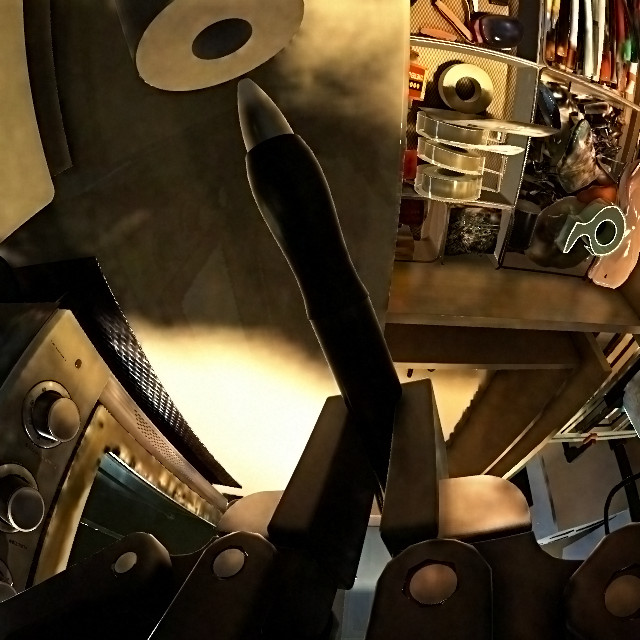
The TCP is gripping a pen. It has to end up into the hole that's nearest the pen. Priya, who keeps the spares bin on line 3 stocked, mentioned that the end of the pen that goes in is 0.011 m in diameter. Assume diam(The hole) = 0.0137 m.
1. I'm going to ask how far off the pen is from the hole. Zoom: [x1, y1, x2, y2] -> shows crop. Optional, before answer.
[100, 0, 380, 280]
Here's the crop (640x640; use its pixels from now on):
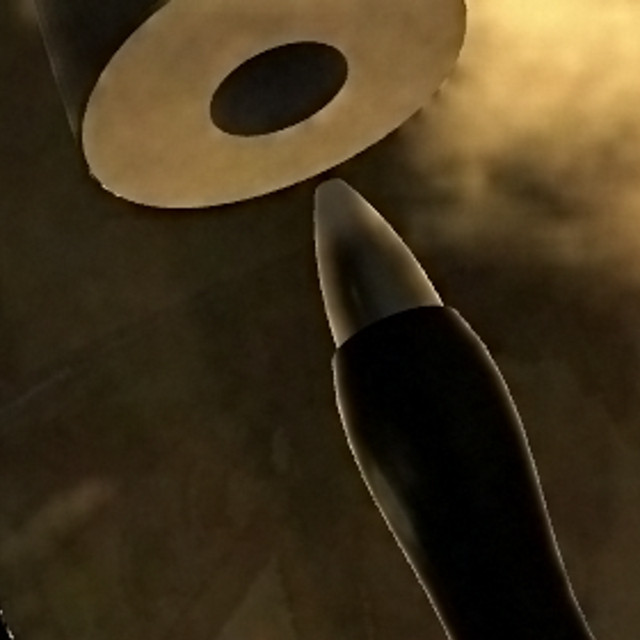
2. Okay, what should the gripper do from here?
Swing the pen's tail end 2° right and 3° away from the camera, pivoting on its leading end. Shift the pen 2.2 mm away from the camera. Then slide it straight in.
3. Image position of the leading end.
(328, 185)
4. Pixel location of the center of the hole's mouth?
(279, 91)
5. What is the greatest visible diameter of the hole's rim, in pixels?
148 px
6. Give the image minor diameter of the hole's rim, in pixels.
79 px
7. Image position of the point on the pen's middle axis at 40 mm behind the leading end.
(503, 605)
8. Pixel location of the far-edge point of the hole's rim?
(296, 124)
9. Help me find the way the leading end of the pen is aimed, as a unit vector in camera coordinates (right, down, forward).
[-0.37, -0.91, -0.20]
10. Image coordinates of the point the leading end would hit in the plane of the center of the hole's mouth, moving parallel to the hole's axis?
(275, 78)
